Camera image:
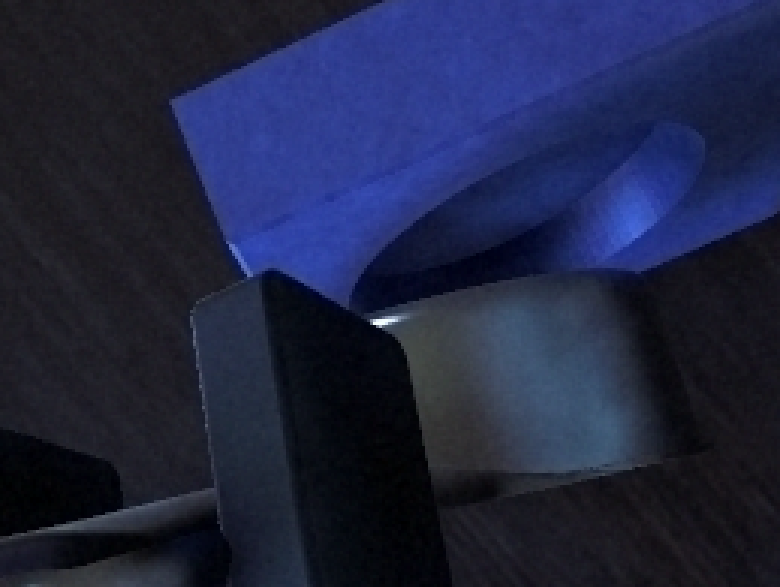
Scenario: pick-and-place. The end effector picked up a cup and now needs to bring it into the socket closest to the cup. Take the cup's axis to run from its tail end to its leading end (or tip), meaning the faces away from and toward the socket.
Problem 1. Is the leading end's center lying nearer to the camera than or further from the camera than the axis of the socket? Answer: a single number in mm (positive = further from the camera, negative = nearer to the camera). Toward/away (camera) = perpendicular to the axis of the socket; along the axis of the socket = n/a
-16
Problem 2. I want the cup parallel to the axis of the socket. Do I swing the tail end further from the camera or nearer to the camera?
Nearer
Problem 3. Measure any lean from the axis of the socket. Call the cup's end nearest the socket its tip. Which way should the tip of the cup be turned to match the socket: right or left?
Left
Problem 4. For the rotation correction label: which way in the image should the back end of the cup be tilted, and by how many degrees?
Right, 12°
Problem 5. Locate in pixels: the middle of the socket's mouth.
(524, 240)
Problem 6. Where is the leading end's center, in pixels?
(446, 320)
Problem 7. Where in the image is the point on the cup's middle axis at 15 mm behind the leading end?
(471, 428)
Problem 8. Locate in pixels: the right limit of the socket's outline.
(705, 152)
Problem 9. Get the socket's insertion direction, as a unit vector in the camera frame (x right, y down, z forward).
[-0.35, -0.89, 0.28]
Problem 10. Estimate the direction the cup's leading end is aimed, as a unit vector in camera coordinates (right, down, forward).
[-0.21, -0.98, 0.07]
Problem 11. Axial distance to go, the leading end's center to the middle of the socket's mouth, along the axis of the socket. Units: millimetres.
11 mm
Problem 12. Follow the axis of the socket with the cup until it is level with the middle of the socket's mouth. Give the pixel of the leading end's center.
(414, 249)
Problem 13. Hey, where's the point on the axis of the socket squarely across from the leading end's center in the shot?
(556, 307)
